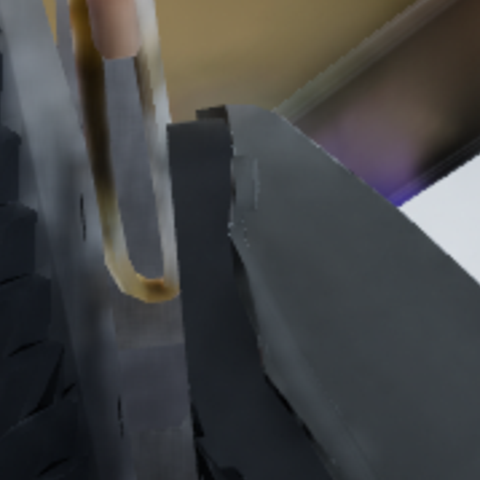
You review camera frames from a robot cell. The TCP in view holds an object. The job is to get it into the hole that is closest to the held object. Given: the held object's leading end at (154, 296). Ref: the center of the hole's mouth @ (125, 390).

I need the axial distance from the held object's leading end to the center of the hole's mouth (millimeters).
1 mm
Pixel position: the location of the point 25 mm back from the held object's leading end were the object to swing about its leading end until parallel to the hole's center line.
(122, 23)
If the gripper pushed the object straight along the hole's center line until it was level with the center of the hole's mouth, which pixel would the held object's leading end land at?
(156, 306)
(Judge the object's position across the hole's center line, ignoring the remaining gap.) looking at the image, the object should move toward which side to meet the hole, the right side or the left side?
the left side
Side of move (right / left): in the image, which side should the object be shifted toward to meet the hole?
Left
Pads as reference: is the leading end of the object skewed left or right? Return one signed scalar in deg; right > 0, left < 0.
-1
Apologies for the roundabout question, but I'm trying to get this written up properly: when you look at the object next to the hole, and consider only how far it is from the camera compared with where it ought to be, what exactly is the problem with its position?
It's too far from the camera
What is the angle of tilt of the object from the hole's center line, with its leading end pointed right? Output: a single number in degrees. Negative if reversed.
0
